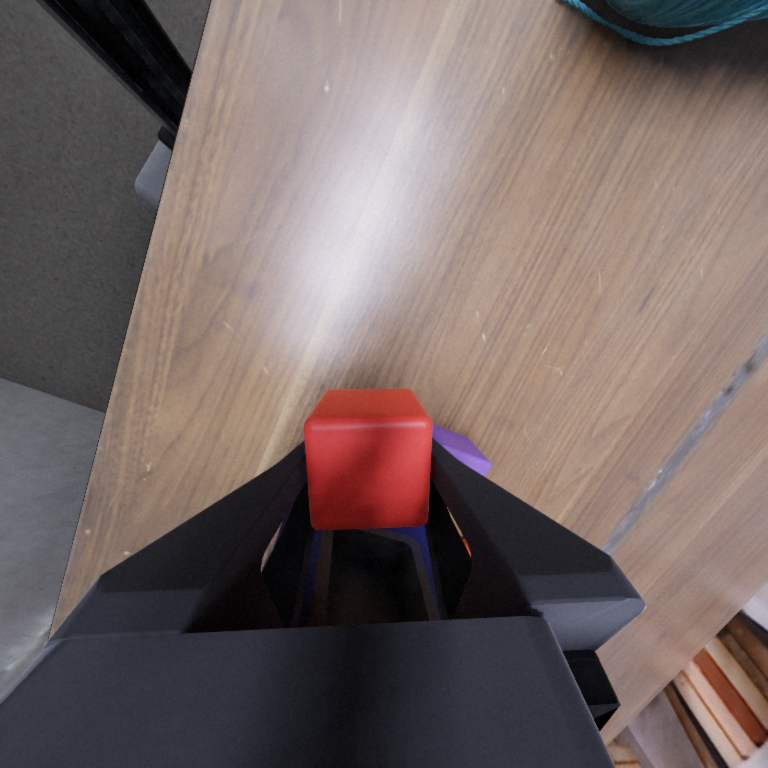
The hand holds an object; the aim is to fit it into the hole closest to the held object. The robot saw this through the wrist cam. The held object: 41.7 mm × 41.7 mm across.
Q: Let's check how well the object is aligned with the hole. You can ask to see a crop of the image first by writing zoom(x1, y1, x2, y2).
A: zoom(130, 330, 560, 760)
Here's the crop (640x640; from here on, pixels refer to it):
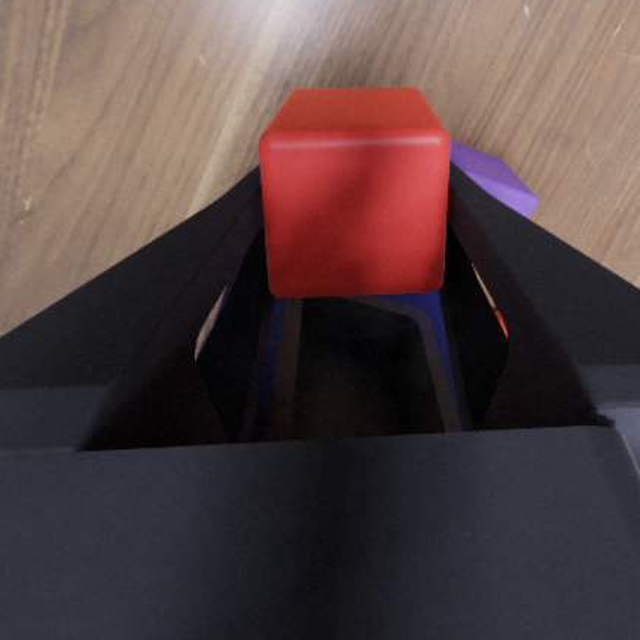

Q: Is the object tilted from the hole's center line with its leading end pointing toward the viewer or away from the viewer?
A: away

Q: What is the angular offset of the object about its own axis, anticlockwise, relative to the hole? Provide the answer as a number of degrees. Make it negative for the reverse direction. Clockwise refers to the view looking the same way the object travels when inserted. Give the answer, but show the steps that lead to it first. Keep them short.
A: Across its leading end, its midline runs from [285, 246] to [427, 241]
Matched to the hole, that would run from [285, 249] to [426, 238]
So it's rolled about 4° clockwise
So: -4

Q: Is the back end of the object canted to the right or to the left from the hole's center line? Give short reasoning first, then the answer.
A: Leading end at [357, 244]
30 mm back along its center line: [356, 146]
If it were straight, that would be at [402, 155]
The difference has a component of 43.1 px to the left
At about 3.68 px/mm, that's 43.1 / 3.68 = 11.7 mm
Its back end leans asin(11.7 / 30) = 23° that way, so its leading end points to the right
So: left

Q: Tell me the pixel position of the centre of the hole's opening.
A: [368, 364]

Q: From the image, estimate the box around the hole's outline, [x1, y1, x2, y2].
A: [290, 287, 454, 468]

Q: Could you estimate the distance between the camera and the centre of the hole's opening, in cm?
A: 14.7 cm

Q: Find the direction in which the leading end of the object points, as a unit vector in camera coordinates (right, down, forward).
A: [0.00, 0.97, 0.23]

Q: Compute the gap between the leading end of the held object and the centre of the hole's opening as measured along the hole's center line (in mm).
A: 36.7 mm

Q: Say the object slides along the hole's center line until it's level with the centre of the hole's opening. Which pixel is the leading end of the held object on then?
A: [308, 340]
